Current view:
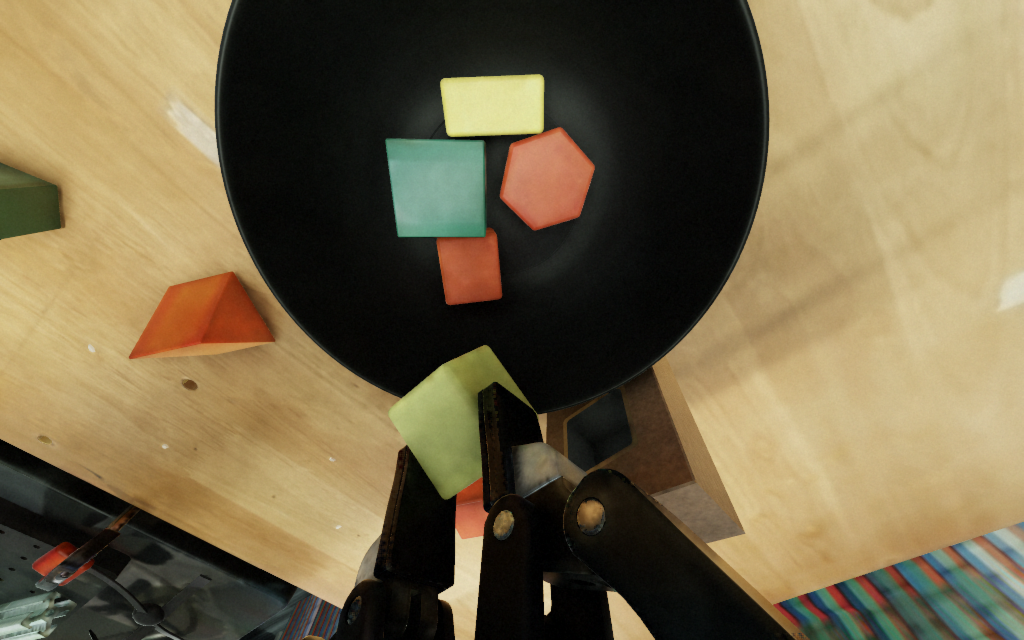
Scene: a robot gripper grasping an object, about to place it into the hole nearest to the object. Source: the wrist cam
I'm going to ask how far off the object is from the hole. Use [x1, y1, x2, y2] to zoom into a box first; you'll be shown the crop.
[300, 180, 760, 640]
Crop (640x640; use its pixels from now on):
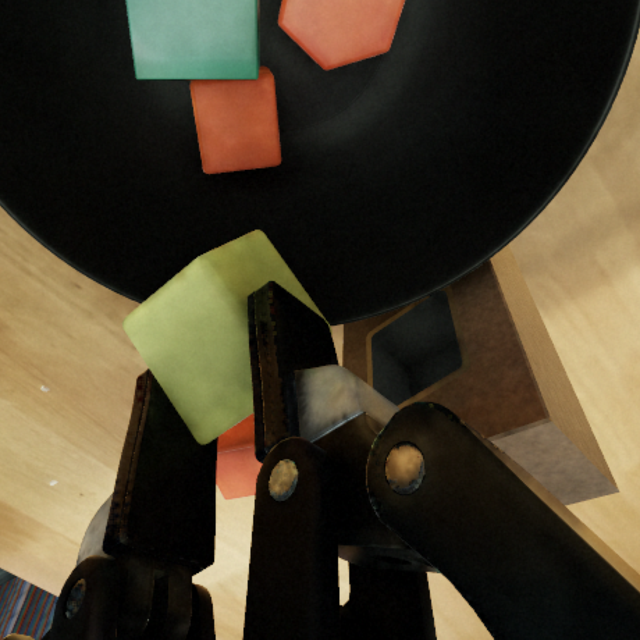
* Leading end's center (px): [273, 386]
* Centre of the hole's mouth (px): [411, 349]
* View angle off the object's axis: 82 degrees
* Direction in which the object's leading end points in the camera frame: [0.60, 0.79, -0.14]
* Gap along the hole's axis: 35.3 mm
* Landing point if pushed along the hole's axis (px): [362, 455]
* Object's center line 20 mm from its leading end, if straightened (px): [214, 341]
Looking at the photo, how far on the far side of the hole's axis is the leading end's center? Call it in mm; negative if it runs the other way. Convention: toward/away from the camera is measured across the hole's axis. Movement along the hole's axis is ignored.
-8.8
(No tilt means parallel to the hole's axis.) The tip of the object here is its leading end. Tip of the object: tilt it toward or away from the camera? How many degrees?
Away, 25°
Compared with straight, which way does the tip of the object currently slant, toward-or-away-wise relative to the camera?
Toward the camera
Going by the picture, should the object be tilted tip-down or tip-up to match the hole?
tip-up
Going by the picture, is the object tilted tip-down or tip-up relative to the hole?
tip-down
